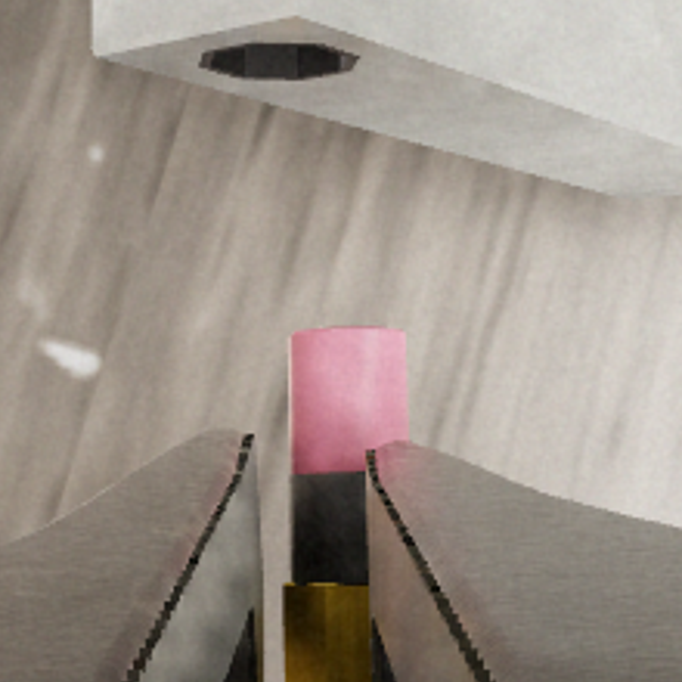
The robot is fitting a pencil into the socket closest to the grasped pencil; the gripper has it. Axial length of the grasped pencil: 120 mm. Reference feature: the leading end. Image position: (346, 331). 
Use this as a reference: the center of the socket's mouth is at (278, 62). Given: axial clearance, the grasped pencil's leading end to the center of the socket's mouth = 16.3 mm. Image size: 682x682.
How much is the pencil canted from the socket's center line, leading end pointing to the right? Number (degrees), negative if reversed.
-1
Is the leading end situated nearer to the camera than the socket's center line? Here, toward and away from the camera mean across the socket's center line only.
no
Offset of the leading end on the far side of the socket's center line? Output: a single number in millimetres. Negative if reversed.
8
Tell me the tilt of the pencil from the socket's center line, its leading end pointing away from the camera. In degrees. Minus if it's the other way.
1
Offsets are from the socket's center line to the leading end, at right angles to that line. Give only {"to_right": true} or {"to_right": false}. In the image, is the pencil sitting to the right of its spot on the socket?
{"to_right": true}
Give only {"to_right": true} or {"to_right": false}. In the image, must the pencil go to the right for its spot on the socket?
{"to_right": false}
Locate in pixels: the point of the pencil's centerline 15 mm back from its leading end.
(351, 563)
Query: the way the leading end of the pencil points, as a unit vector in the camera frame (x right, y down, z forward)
[-0.03, -0.98, 0.17]
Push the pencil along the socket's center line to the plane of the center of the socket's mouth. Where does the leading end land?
(343, 90)
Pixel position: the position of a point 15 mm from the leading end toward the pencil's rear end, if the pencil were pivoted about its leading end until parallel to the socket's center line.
(348, 563)
